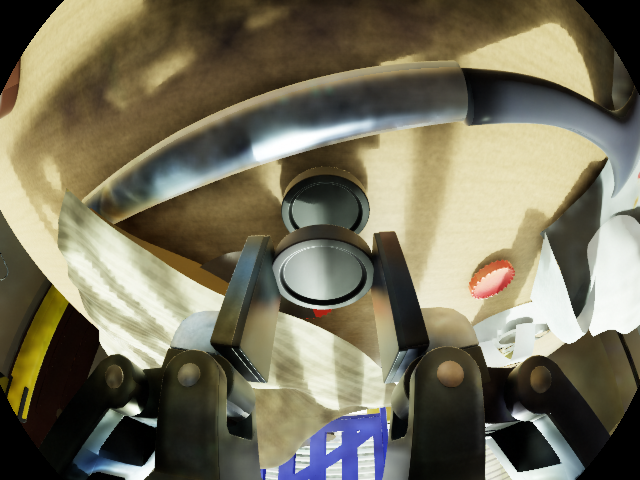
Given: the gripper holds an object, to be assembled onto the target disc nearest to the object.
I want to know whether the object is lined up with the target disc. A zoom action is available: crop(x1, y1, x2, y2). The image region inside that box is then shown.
crop(200, 110, 420, 330)
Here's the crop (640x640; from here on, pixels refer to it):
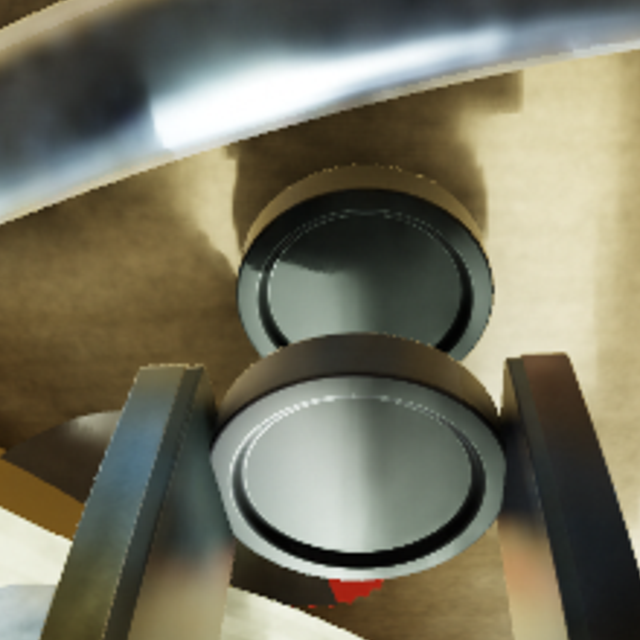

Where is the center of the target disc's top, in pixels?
(365, 305)

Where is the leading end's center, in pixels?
(358, 449)

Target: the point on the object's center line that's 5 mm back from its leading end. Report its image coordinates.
(357, 482)

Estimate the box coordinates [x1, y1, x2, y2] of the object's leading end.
[215, 330, 501, 539]

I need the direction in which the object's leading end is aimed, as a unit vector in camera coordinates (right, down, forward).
[0.02, -0.62, 0.78]

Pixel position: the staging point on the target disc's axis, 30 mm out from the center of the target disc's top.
(368, 502)

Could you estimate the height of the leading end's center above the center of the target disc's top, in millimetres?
17.5 mm

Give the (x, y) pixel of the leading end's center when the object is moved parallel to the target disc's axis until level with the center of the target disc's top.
(357, 347)

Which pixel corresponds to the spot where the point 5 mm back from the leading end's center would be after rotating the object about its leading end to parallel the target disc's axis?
(358, 484)

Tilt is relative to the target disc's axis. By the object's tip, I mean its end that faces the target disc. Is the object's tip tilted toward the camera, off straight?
No.

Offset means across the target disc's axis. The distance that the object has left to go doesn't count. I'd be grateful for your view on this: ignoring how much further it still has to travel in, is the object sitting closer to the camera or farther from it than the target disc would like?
farther

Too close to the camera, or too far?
Too far.

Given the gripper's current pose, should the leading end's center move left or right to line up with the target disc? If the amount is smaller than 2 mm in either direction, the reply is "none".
none

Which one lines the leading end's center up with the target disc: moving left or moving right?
Right

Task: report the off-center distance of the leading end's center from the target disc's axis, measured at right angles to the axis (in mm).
6.8 mm
